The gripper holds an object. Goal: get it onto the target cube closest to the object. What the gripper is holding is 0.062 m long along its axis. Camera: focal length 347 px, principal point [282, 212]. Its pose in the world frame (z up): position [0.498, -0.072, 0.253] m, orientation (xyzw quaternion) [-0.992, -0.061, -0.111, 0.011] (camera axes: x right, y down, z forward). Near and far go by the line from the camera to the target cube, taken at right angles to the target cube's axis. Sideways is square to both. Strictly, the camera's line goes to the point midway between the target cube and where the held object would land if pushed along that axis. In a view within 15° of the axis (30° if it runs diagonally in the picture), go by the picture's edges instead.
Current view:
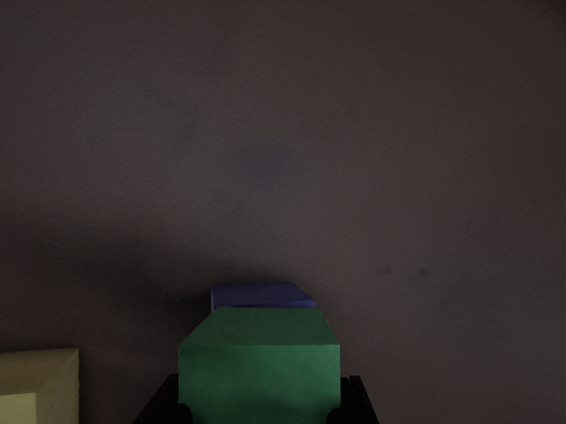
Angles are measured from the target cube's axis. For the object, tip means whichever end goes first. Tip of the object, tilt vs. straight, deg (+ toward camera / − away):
-7°

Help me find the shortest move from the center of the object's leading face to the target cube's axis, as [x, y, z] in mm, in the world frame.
[0.7, -0.4, 0.0]

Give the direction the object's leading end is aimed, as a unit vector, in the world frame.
[0.23, 0.00, -0.97]

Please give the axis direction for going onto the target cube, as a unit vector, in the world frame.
[0.00, 0.00, -1.00]

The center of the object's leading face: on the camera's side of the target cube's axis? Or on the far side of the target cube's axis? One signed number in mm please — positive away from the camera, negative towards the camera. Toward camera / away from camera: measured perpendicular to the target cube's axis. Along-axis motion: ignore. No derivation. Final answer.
-0.7

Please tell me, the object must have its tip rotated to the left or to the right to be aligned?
To the left.

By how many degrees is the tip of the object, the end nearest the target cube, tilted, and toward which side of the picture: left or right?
12° to the right

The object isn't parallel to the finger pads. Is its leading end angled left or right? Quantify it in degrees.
0 deg

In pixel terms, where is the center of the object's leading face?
[268, 361]

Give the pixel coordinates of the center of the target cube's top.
[266, 355]

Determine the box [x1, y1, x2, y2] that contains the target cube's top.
[212, 299, 316, 415]

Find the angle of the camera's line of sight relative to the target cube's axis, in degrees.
24 deg

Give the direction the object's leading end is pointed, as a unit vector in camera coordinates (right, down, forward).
[0.01, 0.04, 1.00]

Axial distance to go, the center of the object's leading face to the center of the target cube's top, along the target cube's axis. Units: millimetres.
9.2 mm

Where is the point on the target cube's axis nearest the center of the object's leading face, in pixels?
[269, 362]

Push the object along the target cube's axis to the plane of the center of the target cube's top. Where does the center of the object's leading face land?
[265, 354]

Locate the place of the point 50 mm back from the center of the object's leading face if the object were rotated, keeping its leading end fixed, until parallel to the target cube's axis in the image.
[290, 412]
